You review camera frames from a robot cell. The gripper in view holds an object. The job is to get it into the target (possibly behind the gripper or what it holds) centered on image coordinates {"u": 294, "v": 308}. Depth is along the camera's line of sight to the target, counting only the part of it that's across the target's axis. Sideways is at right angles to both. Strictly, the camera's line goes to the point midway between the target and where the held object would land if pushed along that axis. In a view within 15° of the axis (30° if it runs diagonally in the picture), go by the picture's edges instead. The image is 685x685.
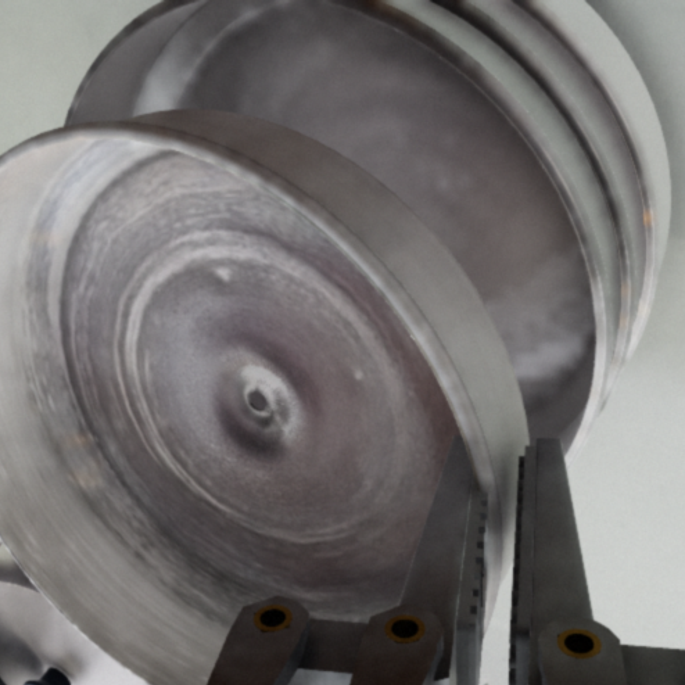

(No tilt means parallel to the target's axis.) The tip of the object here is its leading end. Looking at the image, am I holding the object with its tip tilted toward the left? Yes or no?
No

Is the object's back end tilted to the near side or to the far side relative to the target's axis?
Near side

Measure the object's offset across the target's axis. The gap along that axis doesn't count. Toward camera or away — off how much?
16.2 mm away from the camera.

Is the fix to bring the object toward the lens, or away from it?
Toward the lens, 16.2 mm.

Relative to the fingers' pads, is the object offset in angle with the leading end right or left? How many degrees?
Right, 18.1 deg
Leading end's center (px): (261, 397)
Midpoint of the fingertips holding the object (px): (505, 494)
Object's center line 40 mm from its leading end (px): (168, 473)
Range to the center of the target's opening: 25.7 cm
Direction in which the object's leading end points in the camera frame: [0.54, -0.46, 0.70]
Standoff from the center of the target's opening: 15.1 mm
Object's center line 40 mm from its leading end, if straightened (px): (173, 489)
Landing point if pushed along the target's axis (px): (289, 368)
